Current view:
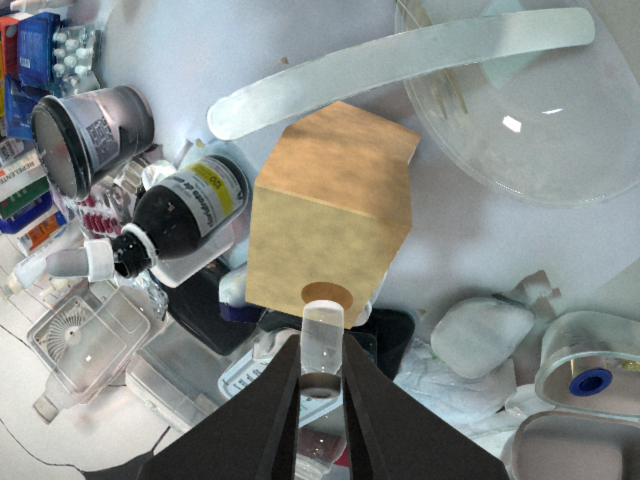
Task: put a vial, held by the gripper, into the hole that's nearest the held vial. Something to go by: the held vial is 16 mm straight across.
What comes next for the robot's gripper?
Swing the vial's tail end 7 degrees to the left, pivoting on its leading end. Then push it straight in.

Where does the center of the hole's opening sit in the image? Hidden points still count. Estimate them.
(326, 298)

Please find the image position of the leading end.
(323, 311)

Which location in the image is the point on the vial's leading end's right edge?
(343, 313)

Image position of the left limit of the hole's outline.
(300, 293)

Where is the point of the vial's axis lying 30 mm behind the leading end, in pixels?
(320, 382)

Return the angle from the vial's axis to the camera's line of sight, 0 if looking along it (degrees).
57 degrees

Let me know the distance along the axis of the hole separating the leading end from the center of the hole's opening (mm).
6.4 mm

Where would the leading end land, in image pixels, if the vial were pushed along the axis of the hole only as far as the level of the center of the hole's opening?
(326, 298)

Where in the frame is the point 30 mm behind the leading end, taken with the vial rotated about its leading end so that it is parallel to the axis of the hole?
(309, 381)

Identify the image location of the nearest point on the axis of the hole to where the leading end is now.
(324, 311)
